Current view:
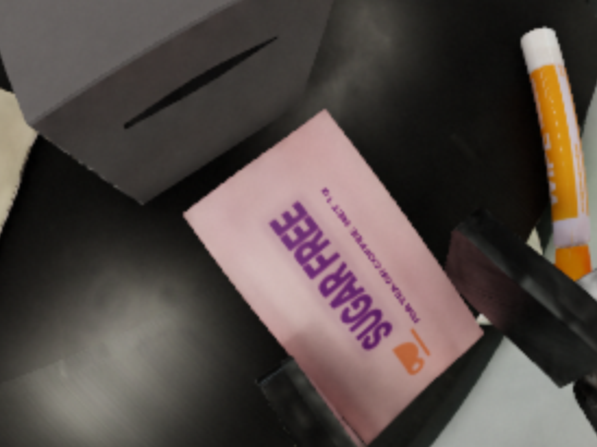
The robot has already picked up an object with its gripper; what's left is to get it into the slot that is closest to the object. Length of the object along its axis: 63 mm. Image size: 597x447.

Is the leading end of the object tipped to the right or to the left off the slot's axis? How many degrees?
left, 1 deg

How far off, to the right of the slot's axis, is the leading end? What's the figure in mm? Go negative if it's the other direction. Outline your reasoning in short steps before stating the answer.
Leading end at [256, 158], slot at [203, 79]
Gap along the axis ≈ 19.8 mm
Pushed straight in, it lands at [201, 81]
Its miss has a component of 3.2 px to the left
Scale that way ≈ 4.84 px/mm
Offset = 3.2 / 4.84 = 0.7 mm
So: -0.7

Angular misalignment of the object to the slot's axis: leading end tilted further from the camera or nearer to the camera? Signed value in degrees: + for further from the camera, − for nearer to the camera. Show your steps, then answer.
If it were straight, the object would be seen about 79° from end-on
It's seen about 84° from end-on
Its rear end leans 84 - 79 = 5° further from the camera, so its leading end points nearer to the camera
So: -5

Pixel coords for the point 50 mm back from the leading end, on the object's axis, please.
[400, 352]

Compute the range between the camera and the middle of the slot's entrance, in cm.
8.2 cm

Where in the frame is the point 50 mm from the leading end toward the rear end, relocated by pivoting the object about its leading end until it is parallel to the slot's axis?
[403, 364]
